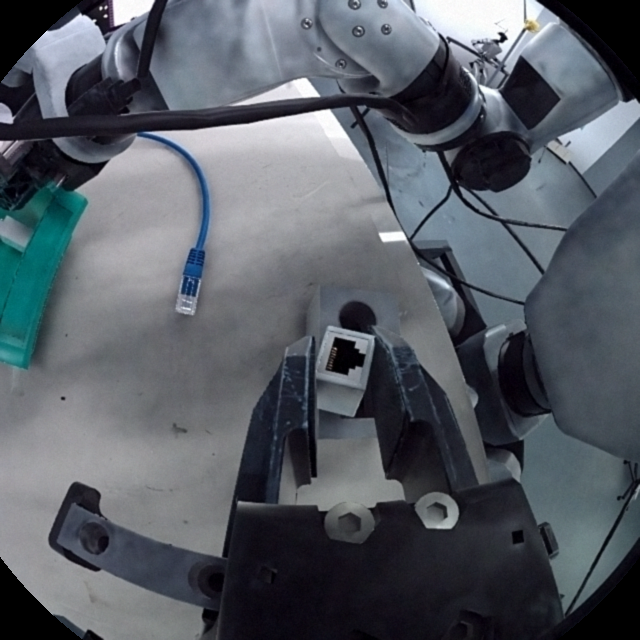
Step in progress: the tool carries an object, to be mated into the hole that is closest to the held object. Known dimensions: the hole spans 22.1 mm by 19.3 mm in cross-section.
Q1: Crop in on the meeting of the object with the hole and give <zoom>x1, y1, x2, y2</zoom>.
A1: <zoom>250, 290, 410, 450</zoom>
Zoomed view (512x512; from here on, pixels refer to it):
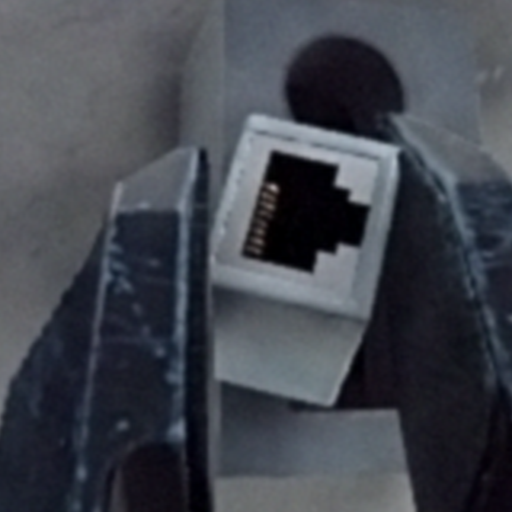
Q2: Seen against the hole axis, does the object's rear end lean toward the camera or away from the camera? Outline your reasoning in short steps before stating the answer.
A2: Leading end at [286, 325]
30 mm back along its center line: [302, 231]
If it were straight, that would be at [370, 295]
The difference has a component of 42.0 px toward the camera
At about 9.26 px/mm, that's 42.0 / 9.26 = 4.5 mm
Its rear end leans asin(4.5 / 30) = 9° that way, so its leading end points away from the camera
Answer: Toward
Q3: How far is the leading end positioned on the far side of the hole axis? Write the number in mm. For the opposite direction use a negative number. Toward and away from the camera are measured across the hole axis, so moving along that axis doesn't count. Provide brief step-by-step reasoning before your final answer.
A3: Leading end at [286, 325], hole at [353, 333]
Gap along the axis ≈ 5.7 mm
Pushed straight in, it lands at [275, 329]
Its miss has a component of 74.2 px toward the camera
Scale that way ≈ 6.78 px/mm
Offset = 74.2 / 6.78 = 10.9 mm
Answer: -10.9
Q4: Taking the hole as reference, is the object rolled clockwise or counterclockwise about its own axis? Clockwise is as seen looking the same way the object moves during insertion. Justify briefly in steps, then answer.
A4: Across its leading end, its midline runs from [226, 310] to [347, 339]
Matched to the hole, that would run from [223, 326] to [349, 322]
So it's rolled about 16° clockwise
Answer: Clockwise
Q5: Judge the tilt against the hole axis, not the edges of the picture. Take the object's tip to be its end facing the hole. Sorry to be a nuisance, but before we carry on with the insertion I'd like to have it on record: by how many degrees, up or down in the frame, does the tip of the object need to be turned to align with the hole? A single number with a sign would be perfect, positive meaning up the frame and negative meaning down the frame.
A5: +16°
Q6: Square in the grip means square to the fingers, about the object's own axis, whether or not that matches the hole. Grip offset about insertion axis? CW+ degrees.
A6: +16°
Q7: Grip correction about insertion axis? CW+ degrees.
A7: -16°
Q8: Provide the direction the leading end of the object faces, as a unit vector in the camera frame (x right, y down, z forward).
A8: [0.01, 0.55, 0.84]
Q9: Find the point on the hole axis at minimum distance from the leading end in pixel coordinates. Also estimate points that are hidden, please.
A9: [368, 329]
